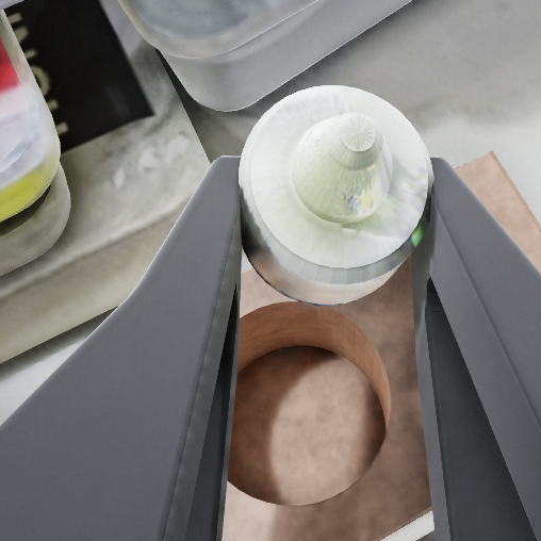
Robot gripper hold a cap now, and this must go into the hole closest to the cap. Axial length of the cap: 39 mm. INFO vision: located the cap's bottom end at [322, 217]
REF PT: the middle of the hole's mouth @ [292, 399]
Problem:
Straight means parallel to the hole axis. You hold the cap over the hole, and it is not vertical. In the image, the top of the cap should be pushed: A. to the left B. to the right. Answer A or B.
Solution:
A

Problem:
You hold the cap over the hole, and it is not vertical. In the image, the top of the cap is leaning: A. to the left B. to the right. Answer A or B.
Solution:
B

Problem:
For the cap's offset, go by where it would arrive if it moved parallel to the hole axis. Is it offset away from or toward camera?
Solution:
Away

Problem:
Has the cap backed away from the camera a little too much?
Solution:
Yes

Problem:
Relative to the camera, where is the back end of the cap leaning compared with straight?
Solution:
Toward the camera

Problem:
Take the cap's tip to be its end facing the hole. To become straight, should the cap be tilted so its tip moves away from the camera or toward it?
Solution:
It should be tilted so its tip moves toward the camera.

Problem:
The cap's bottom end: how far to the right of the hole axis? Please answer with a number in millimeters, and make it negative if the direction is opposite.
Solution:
7.1

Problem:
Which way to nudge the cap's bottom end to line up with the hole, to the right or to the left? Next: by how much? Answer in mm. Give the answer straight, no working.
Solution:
Left, 7.1 mm
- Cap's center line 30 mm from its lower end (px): [342, 154]
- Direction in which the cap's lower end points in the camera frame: [-0.11, 0.38, 0.92]

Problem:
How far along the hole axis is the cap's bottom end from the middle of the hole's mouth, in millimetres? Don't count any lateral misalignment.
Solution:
Can't tell exactly when looking along the axis: about 12 to 29 mm. A side view would help.
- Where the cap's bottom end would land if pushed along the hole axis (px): [326, 280]
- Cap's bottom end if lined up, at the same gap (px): [282, 351]
